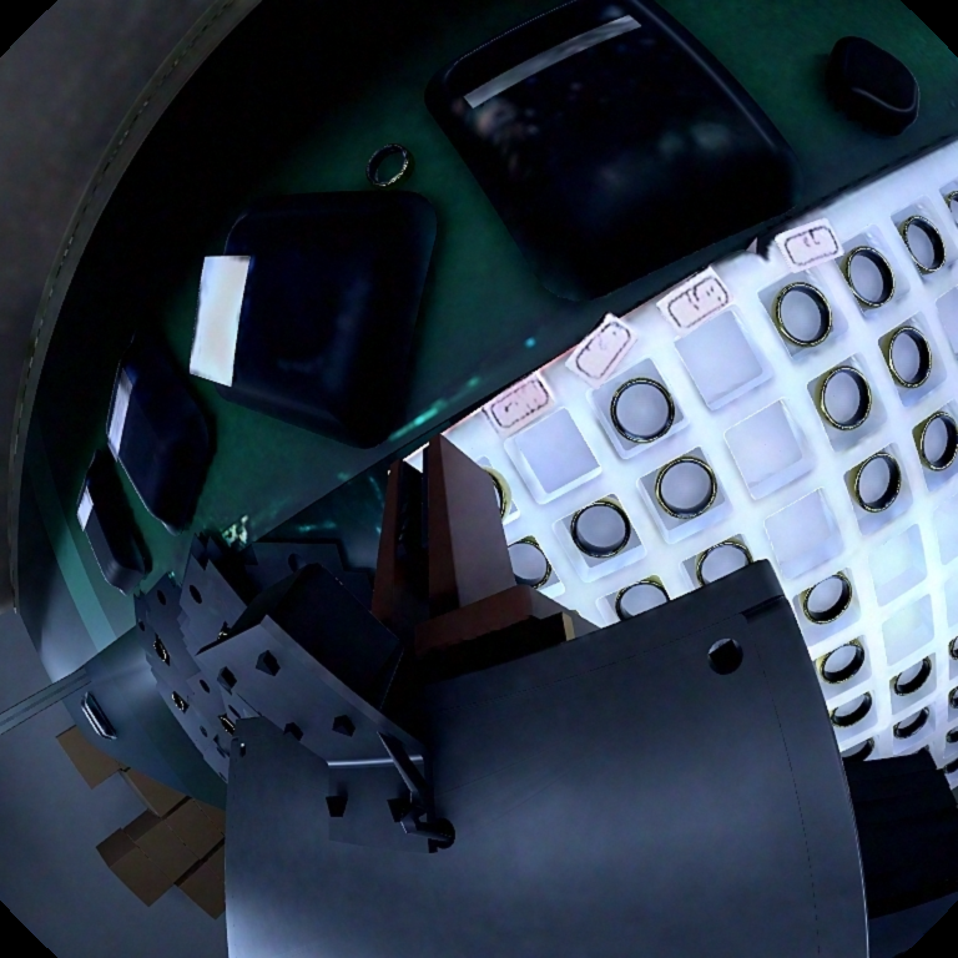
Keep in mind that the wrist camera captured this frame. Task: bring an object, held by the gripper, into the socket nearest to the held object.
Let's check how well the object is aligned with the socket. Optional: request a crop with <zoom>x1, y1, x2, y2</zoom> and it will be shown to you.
<zoom>390, 370, 630, 610</zoom>
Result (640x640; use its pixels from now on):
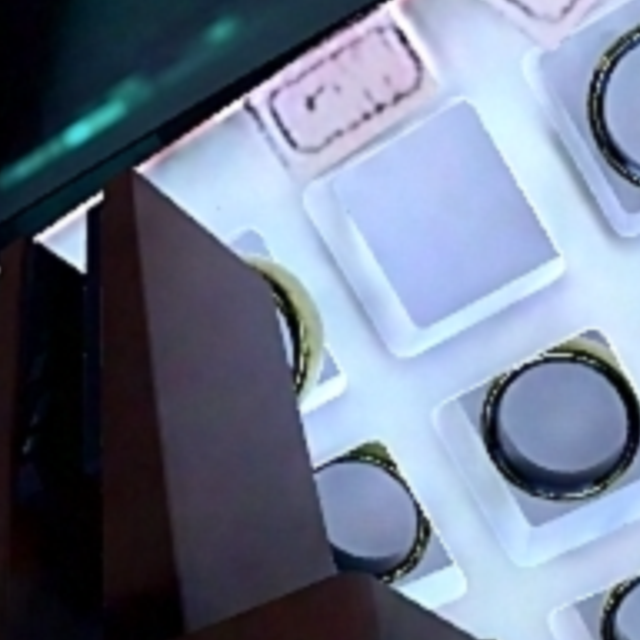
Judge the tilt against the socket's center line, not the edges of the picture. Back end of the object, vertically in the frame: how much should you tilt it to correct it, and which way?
4°, down
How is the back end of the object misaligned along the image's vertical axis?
Tilted up
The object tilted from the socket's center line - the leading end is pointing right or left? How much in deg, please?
Right, 2°
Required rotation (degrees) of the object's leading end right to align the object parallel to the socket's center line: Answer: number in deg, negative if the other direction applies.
-2
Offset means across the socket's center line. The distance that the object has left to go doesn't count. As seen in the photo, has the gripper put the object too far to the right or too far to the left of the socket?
It has put it too far to the right.
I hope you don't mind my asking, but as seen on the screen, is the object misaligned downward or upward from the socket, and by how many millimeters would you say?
Upward, 6.0 mm
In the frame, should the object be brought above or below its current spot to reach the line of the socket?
Below
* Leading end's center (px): (242, 338)
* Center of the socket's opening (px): (226, 347)
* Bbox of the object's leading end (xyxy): [162, 251, 326, 424]
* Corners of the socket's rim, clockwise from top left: (109, 309), (251, 221), (349, 386), (202, 462)
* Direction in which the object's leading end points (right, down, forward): [0.38, -0.15, 0.91]
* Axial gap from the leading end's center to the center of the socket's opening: 14.3 mm
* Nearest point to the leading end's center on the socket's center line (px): (187, 375)
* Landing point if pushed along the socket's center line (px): (277, 312)
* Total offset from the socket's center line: 9.9 mm
